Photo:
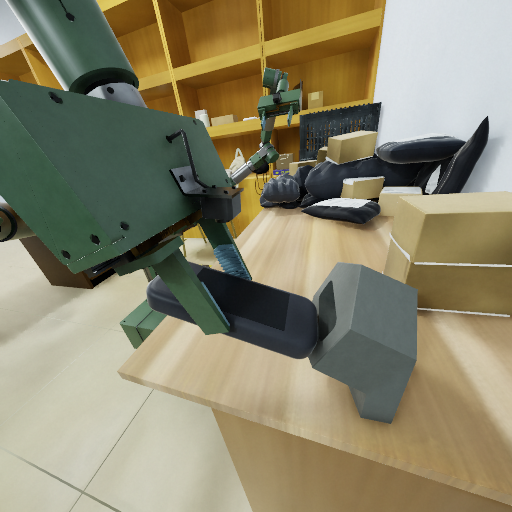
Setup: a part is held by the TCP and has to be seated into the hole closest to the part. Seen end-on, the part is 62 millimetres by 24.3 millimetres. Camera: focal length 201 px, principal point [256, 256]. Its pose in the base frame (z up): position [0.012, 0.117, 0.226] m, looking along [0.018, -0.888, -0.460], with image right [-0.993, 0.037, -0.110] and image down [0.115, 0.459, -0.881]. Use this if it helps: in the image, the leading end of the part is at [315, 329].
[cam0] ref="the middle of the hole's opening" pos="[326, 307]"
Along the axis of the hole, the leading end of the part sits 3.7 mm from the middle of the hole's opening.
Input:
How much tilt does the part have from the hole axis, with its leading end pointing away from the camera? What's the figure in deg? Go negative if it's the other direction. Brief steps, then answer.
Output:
If it were straight, the part would be seen about 70° from end-on
It's seen about 76° from end-on
Its rear end leans 76 - 70 = 6° further from the camera, so its leading end points nearer to the camera
=> -6

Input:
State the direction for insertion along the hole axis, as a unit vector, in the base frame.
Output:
[-0.86, 0.27, -0.44]

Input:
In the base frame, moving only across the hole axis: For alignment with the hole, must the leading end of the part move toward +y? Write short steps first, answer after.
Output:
Move toward the bottom of the picture ≈ -23.2 mm, along [0.52, 0.52, -0.68]
Move further from the camera ≈ 3.8 mm, along [0.05, -0.81, -0.59]
y: -23.2 × 0.52 + 3.8 × -0.81 = -15.1 mm
=> No

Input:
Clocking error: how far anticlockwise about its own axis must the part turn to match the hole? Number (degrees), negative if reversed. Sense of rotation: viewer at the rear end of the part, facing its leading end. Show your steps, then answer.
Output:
Across its leading end, its midline runs from [314, 312] to [315, 349]
Matched to the hole, that would run from [314, 313] to [315, 349]
So it's rolled about 0°
=> 0

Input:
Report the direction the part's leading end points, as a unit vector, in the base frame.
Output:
[-0.92, 0.26, -0.30]

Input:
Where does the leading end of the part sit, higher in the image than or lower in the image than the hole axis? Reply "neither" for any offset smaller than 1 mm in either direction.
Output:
Lower

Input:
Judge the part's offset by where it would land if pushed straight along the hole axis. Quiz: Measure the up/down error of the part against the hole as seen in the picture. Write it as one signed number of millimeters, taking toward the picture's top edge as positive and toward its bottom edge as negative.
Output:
-23.2 mm

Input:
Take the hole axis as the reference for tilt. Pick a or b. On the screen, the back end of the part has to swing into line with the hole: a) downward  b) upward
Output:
b

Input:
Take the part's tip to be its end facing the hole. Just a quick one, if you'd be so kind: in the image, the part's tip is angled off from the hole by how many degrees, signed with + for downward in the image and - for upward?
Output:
-8°
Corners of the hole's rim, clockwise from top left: [332, 277], [337, 324], [319, 344], [318, 296]
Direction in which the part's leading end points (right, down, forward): [0.95, 0.28, -0.11]
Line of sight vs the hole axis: 70 degrees
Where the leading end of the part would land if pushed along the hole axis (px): [318, 331]
